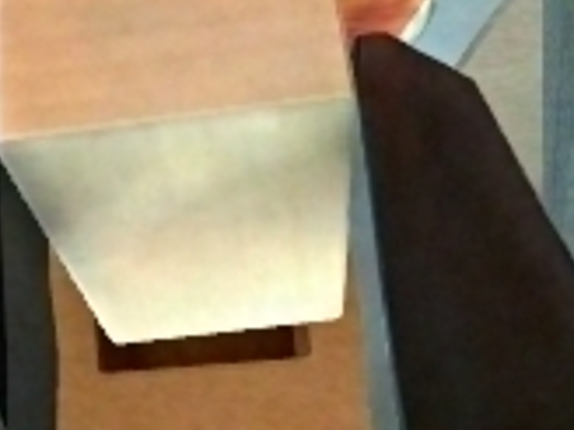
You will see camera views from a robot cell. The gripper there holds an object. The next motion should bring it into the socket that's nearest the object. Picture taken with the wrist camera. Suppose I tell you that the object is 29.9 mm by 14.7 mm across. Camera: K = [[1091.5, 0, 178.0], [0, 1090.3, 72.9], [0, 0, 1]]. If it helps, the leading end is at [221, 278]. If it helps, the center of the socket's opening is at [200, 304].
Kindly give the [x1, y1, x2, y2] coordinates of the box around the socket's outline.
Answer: [90, 238, 312, 374]

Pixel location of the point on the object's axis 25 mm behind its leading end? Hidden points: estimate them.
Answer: [204, 207]

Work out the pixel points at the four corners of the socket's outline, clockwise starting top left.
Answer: [90, 252], [298, 238], [312, 357], [97, 374]

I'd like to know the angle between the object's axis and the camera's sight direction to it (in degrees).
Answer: 18.6

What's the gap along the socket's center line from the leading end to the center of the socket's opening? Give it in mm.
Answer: Unclear when looking along the axis: roughly 22 to 41 mm. A look from the side would settle it.

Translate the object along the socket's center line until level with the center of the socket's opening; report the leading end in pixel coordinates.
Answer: [200, 305]

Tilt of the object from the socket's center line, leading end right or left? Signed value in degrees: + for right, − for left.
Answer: 9.8

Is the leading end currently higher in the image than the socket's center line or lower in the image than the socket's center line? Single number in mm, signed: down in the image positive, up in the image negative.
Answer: 0.1

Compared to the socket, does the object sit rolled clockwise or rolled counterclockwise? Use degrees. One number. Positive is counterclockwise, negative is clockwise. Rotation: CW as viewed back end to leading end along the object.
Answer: 0.6

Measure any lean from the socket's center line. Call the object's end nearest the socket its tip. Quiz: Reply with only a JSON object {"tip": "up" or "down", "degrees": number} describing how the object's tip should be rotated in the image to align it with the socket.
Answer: {"tip": "up", "degrees": 10.8}

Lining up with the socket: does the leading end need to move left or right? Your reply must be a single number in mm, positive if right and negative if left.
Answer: 0.0
